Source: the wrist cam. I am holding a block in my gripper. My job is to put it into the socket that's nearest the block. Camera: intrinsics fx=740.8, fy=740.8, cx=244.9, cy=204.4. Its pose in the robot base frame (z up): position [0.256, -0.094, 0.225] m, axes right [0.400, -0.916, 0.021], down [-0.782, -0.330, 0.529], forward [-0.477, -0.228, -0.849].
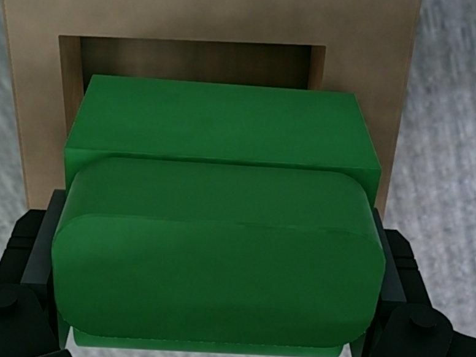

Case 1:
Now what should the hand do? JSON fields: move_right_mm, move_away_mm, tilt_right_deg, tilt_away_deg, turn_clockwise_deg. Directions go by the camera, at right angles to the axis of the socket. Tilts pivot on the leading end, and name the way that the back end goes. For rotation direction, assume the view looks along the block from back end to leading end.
{"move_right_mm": -7.1, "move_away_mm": -3.7, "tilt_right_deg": 0, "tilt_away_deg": -1, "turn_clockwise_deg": -2}
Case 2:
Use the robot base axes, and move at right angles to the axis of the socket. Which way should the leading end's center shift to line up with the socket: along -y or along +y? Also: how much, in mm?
7.9 mm +y
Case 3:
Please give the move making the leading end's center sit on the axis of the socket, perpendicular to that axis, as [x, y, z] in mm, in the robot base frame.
[1.2, 7.9, 0.0]
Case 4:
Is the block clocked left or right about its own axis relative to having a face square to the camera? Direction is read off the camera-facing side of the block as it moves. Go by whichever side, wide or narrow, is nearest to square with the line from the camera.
Right
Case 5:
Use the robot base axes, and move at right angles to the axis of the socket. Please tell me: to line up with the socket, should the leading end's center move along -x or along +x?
+x
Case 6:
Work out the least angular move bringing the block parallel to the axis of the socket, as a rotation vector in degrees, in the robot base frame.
[0, 1, 0]
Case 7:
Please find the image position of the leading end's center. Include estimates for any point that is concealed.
(216, 195)
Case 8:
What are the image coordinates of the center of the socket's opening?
(191, 158)
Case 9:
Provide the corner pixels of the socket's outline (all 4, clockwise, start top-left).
(58, 34), (326, 45), (302, 260), (77, 254)
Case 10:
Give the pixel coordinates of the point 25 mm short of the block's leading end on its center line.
(215, 252)
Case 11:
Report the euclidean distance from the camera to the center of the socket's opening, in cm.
20.2 cm
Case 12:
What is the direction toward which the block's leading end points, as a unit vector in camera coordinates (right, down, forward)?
[-0.02, -0.54, 0.84]
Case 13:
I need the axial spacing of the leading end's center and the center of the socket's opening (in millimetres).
12.8
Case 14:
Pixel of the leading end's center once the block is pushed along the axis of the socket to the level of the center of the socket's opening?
(217, 171)
